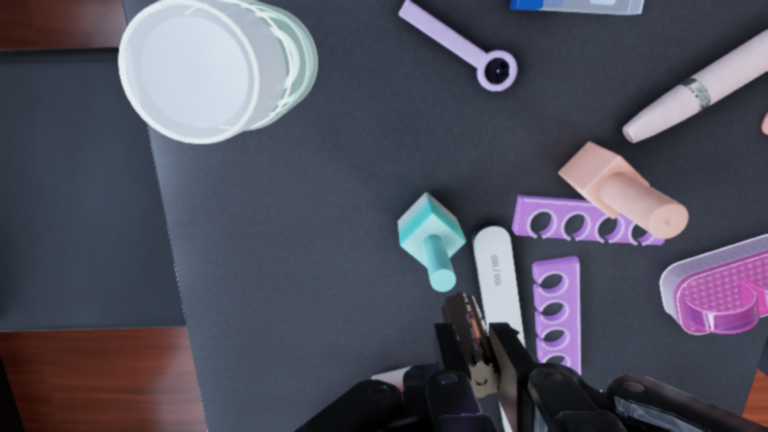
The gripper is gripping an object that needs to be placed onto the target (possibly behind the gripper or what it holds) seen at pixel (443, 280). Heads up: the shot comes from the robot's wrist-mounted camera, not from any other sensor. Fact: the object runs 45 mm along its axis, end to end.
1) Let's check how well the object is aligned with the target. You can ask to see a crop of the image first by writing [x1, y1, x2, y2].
[360, 220, 540, 400]
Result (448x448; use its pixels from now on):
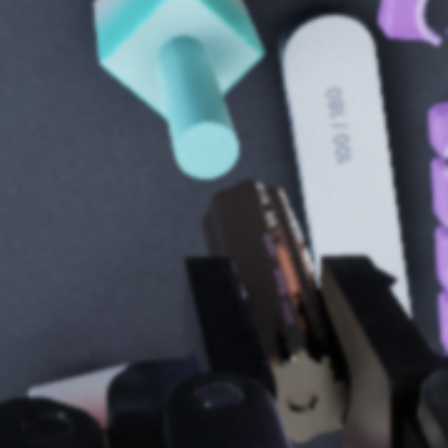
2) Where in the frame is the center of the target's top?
[207, 150]
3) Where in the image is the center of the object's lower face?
[248, 220]
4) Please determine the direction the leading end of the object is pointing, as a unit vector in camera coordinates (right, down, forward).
[0.00, -0.33, 0.94]
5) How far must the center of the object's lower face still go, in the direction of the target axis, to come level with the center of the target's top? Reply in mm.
25.0 mm
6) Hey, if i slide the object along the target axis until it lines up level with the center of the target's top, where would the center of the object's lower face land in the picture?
[226, 147]
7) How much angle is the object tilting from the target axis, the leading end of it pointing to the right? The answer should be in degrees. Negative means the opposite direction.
0
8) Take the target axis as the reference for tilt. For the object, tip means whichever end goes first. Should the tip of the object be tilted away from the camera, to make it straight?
No
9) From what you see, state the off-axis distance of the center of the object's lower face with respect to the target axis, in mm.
3.6
